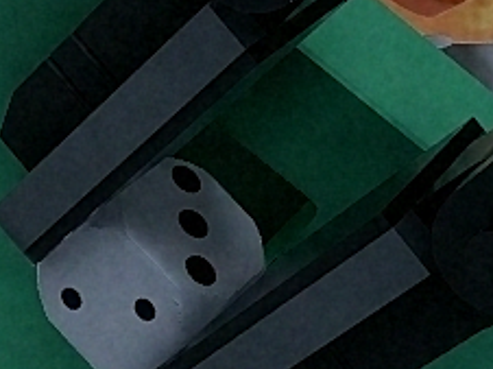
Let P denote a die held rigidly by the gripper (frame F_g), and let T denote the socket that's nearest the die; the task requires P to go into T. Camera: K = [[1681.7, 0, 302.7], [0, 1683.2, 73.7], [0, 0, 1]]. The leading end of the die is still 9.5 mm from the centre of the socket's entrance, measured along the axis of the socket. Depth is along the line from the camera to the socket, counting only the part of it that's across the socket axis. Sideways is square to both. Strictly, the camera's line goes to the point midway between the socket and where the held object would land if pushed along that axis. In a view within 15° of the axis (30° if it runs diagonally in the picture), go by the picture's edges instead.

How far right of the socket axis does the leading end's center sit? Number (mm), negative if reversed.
1.8
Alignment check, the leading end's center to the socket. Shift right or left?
left
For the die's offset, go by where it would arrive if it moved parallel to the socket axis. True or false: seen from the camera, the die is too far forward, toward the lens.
True
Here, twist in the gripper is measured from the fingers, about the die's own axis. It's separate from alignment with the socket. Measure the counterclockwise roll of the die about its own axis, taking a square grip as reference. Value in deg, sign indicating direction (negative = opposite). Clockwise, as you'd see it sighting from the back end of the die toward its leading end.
7
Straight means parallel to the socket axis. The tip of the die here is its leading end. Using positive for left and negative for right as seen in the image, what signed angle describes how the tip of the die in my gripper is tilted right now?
-15°
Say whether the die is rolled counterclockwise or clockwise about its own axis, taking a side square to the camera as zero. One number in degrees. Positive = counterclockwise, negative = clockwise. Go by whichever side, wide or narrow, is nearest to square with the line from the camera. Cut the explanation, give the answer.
7
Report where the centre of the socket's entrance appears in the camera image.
[188, 208]
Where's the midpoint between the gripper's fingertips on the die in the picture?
[171, 252]
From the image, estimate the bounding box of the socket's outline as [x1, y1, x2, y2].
[59, 83, 323, 325]
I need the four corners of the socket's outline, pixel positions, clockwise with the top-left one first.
[165, 83], [323, 209], [210, 325], [59, 208]
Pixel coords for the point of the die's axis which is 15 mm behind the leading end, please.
[113, 299]
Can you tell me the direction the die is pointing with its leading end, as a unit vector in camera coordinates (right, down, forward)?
[0.45, -0.32, 0.83]
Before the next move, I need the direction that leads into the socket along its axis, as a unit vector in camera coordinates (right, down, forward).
[0.21, -0.42, 0.88]
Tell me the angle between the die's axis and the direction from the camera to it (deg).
40°
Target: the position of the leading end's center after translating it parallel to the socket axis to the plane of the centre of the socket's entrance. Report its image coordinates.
[216, 192]
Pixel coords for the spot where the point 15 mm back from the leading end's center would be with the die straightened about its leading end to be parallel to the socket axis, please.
[150, 317]
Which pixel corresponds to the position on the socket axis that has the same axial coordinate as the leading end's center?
[164, 253]
